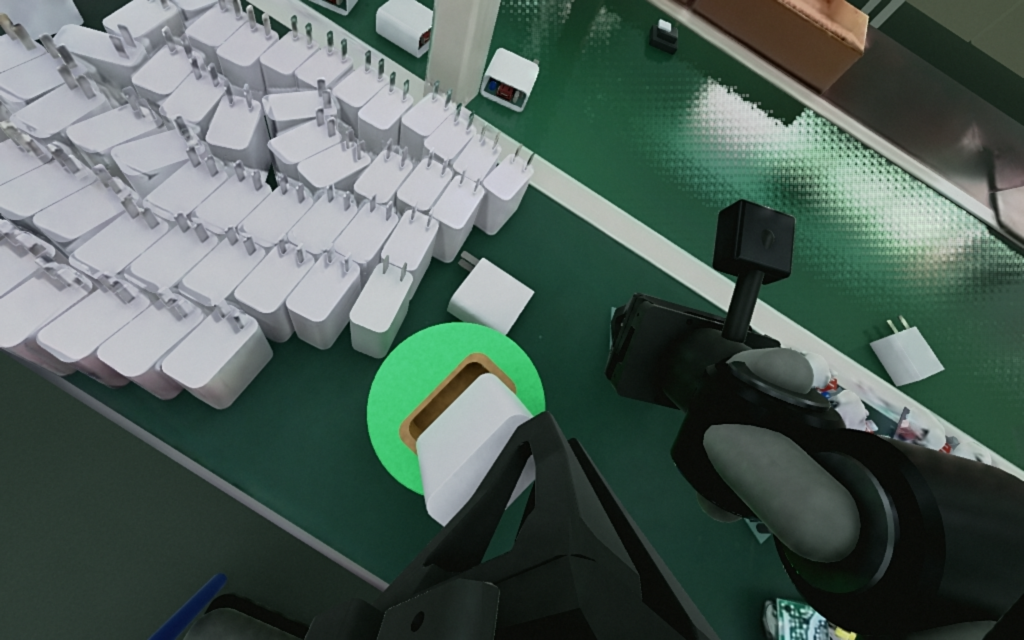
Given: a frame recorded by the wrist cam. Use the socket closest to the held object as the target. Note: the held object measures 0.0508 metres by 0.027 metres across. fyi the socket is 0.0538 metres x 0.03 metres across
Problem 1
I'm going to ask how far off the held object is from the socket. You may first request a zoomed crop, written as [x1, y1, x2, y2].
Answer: [360, 330, 560, 530]
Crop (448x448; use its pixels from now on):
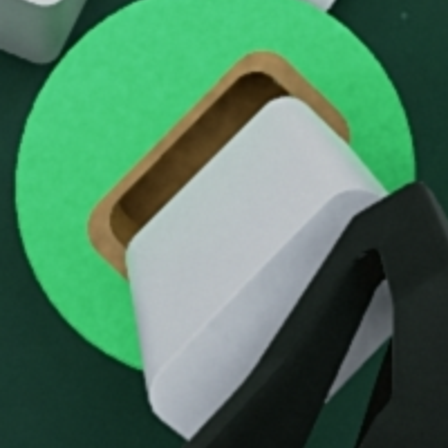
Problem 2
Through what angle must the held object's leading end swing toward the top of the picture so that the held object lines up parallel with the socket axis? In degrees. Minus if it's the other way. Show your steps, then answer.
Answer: Leading end at [243, 209]
30 mm back along its center line: [273, 274]
If it were straight, that would be at [254, 241]
The difference has a component of 34.7 px toward the bottom of the picture
At about 5.43 px/mm, that's 34.7 / 5.43 = 6.4 mm
Its back end leans asin(6.4 / 30) = 12° that way, so its leading end points toward the top of the picture
Answer: -12
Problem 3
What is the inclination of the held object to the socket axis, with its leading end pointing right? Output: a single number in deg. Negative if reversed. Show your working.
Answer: Leading end at [243, 209]
30 mm back along its center line: [273, 274]
If it were straight, that would be at [254, 241]
The difference has a component of 19.7 px right
At about 5.39 px/mm, that's 19.7 / 5.39 = 3.7 mm
Its back end leans asin(3.7 / 30) = 7° that way, so its leading end points left
Answer: -7
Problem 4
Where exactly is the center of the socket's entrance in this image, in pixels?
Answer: [221, 181]
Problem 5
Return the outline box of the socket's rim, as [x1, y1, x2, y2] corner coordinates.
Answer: [96, 59, 341, 306]
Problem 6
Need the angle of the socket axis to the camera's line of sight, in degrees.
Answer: 10°
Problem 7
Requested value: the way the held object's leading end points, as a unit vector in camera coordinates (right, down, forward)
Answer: [-0.27, -0.18, 0.94]
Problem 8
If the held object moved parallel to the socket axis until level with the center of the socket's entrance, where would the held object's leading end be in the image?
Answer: [235, 185]
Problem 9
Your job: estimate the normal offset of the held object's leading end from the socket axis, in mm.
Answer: 3.5 mm
